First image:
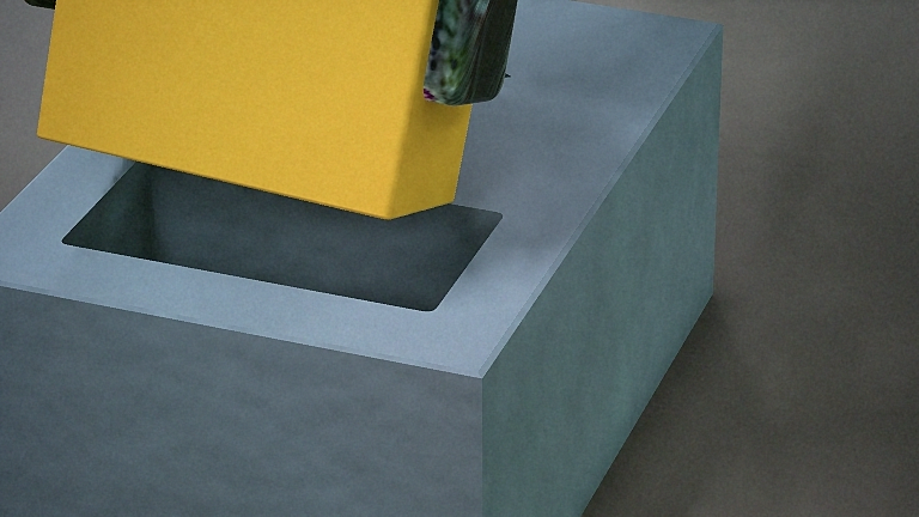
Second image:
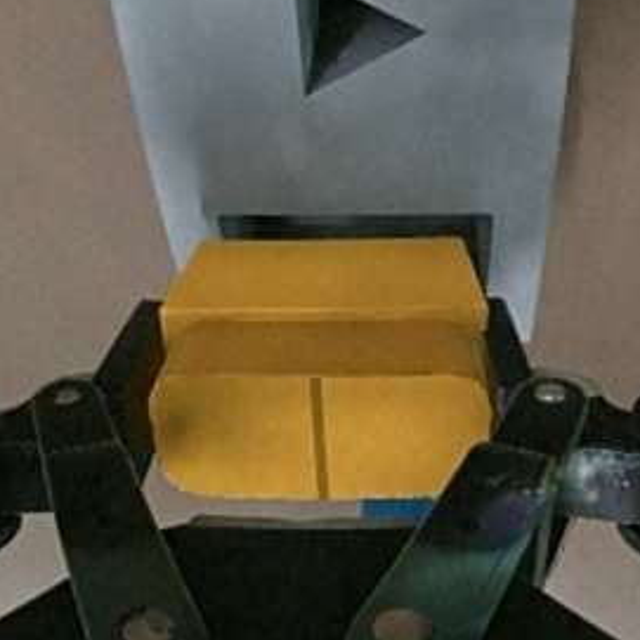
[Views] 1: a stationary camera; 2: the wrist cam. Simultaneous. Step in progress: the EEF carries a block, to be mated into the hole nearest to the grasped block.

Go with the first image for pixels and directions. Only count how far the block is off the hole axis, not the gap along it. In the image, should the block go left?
No
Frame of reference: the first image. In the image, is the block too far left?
Yes
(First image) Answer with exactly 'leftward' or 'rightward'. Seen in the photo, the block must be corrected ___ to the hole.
rightward
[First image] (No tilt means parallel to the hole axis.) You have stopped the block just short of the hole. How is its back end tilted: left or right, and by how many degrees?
Right, 12°
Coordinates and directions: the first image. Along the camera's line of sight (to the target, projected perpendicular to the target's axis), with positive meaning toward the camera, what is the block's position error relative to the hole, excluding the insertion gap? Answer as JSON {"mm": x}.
{"mm": -1.2}
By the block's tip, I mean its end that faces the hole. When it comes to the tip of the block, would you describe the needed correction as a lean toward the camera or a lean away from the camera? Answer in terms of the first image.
Away
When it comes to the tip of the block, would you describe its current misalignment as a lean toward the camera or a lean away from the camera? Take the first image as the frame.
Toward
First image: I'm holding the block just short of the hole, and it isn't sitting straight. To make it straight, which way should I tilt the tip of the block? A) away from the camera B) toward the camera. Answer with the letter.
A
